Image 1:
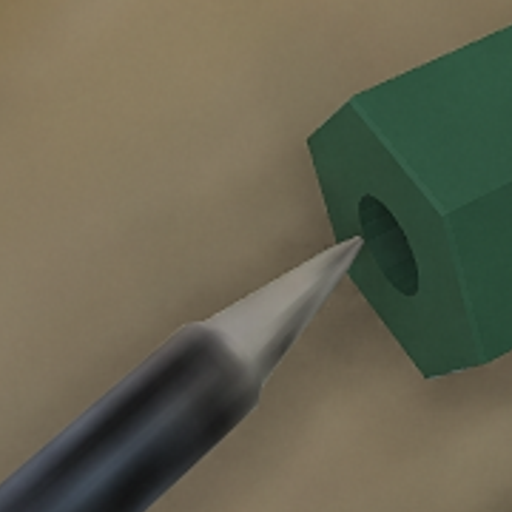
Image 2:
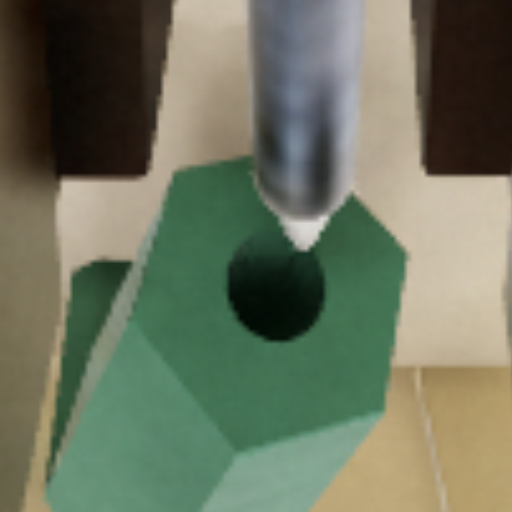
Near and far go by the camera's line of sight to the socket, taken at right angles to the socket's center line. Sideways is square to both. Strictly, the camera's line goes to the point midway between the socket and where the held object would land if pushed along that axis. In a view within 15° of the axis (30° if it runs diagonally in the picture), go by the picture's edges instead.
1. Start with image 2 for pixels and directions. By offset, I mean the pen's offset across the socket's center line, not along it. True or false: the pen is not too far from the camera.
False
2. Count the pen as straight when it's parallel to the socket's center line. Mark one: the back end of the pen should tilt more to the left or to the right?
right
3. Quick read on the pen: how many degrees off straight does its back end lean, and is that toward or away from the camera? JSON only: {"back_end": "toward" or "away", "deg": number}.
{"back_end": "toward", "deg": 11}
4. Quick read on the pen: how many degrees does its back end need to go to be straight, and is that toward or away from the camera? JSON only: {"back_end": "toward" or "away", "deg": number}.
{"back_end": "away", "deg": 11}
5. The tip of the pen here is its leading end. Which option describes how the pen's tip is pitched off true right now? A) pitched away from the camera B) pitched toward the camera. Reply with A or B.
A
